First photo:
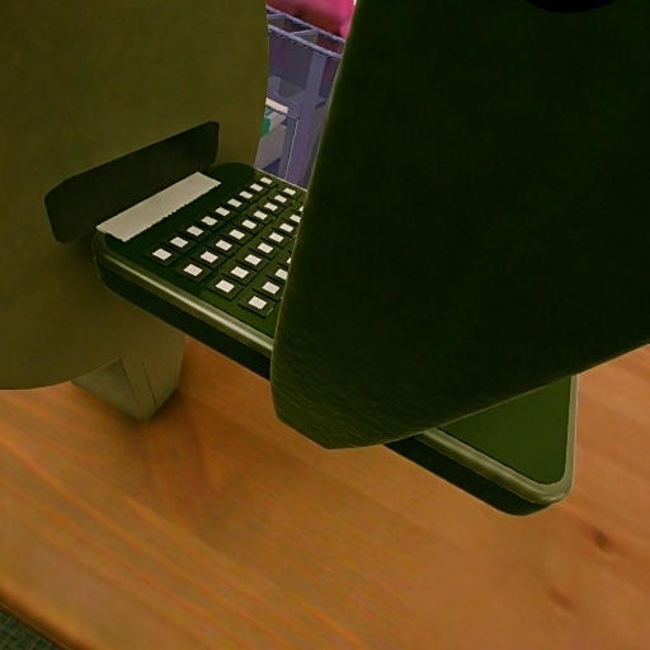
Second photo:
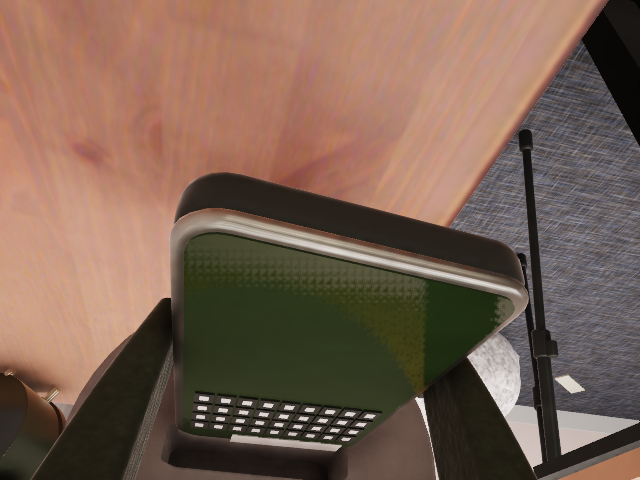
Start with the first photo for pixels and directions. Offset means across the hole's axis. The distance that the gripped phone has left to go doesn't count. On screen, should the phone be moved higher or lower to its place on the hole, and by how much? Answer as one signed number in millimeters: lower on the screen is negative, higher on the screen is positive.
+6 mm
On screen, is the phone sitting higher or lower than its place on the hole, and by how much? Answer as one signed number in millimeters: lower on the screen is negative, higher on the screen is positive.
-6 mm
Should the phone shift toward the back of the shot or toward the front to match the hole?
Toward the front
